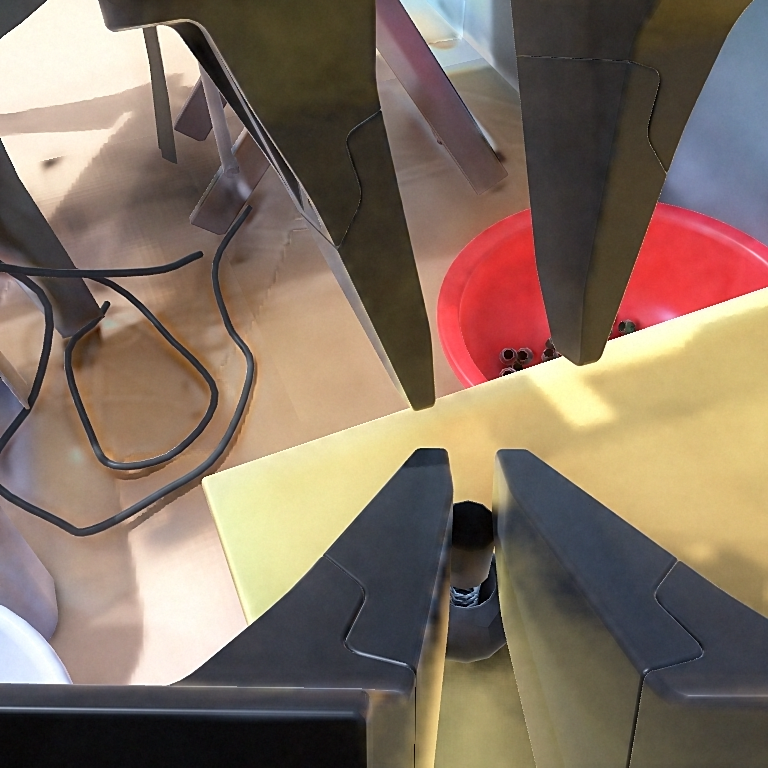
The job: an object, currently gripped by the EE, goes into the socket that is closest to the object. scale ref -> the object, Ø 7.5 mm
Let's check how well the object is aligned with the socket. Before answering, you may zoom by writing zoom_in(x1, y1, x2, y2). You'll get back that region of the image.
zoom_in(370, 470, 540, 640)
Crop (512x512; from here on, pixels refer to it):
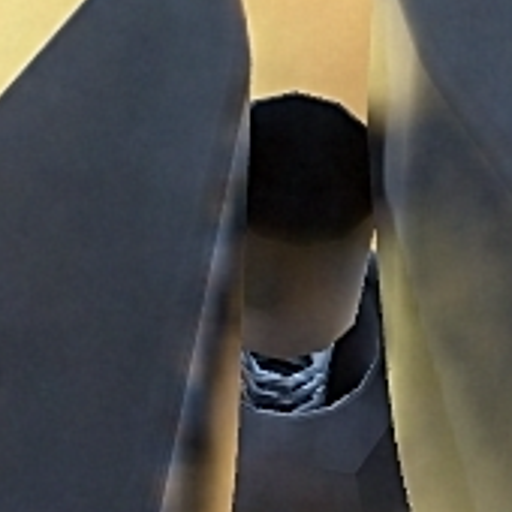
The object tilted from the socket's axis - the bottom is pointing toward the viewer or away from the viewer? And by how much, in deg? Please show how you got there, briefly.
If it were straight, the object would be seen about 30° from end-on
It's seen about 26° from end-on
Its tail end leans 30 - 26 = 4° toward the viewer, so its bottom points away from the viewer
Answer: 4° away
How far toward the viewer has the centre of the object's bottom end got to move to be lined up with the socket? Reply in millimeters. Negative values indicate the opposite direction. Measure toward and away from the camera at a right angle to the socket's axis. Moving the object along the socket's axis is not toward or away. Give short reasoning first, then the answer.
Bottom at (280, 288), socket at (286, 325)
Gap along the axis ≈ 4.2 mm
Pushed straight in, it lands at (277, 331)
Its miss has a component of 6.8 px toward the viewer
Scale that way ≈ 18.21 px/mm
Offset = 6.8 / 18.21 = 0.4 mm
Answer: -0.4
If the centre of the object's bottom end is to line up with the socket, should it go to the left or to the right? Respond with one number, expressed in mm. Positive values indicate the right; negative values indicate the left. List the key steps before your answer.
Bottom at (280, 288), socket at (286, 325)
Gap along the axis ≈ 4.2 mm
Pushed straight in, it lands at (277, 331)
Its miss has a component of 8.8 px to the left
Scale that way ≈ 20.39 px/mm
Offset = 8.8 / 20.39 = 0.4 mm
Answer: 0.4
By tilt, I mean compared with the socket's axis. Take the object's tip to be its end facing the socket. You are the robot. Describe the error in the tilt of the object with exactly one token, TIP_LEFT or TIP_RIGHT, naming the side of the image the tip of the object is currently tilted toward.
TIP_LEFT
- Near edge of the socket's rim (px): (279, 411)
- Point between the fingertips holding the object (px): (284, 48)
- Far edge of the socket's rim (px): (293, 244)
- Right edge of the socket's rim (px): (380, 335)
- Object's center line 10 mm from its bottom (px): (294, 191)
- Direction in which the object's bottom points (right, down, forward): [0.01, 0.61, 0.79]
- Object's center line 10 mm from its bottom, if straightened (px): (289, 176)
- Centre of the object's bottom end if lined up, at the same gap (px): (290, 282)
